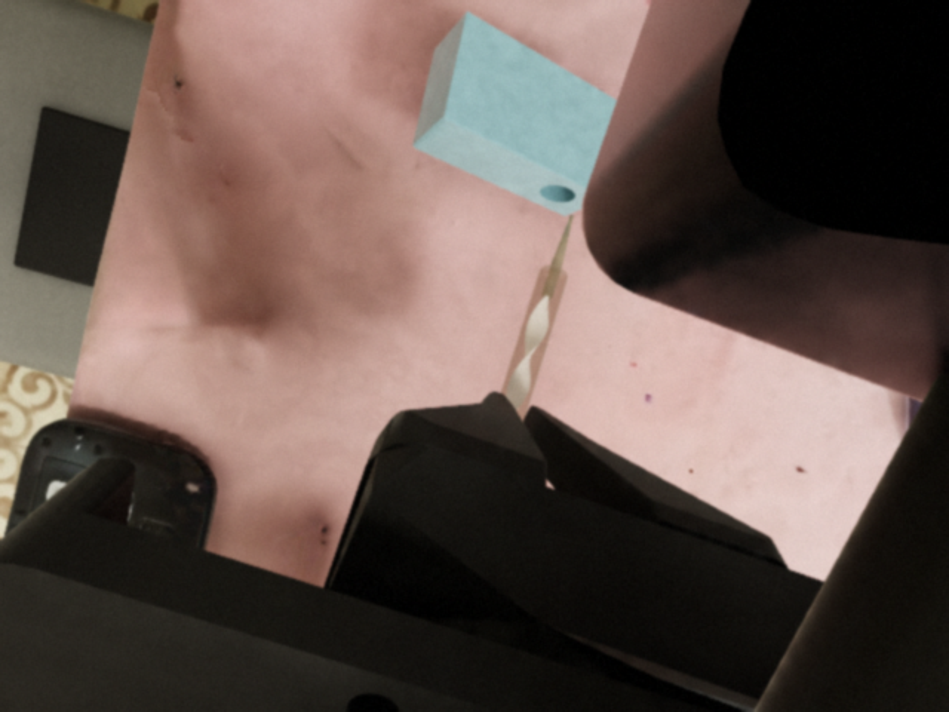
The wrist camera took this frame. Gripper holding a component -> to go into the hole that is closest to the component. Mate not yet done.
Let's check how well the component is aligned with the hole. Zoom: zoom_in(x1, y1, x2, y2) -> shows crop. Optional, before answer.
zoom_in(500, 170, 660, 330)
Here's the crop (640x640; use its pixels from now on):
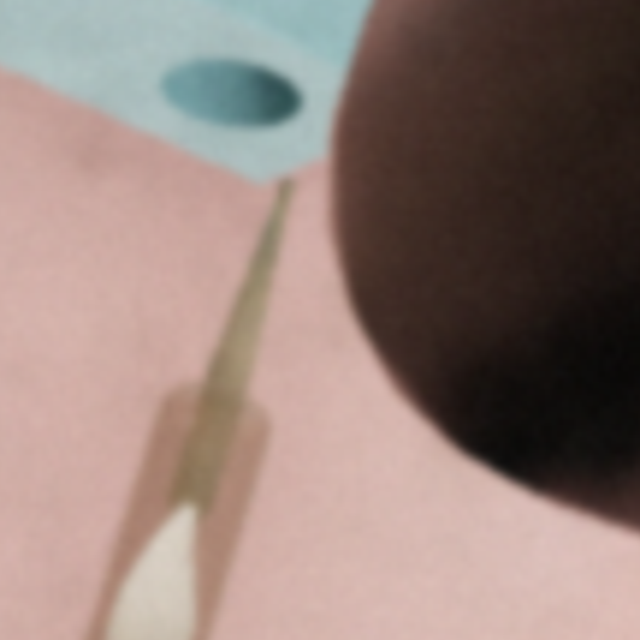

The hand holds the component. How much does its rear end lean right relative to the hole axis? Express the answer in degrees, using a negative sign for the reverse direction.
-7
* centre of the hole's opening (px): [231, 94]
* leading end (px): [289, 181]
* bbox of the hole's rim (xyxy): [161, 59, 302, 128]
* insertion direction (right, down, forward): [0.19, -0.97, 0.18]

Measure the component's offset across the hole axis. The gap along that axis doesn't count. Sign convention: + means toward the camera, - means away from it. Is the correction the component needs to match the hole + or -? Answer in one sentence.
The correction is +.

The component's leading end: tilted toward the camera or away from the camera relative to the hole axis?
away
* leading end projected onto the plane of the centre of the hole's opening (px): [298, 122]
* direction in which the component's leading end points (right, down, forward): [0.31, -0.92, 0.23]
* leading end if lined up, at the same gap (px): [220, 153]
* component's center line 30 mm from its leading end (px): [162, 590]
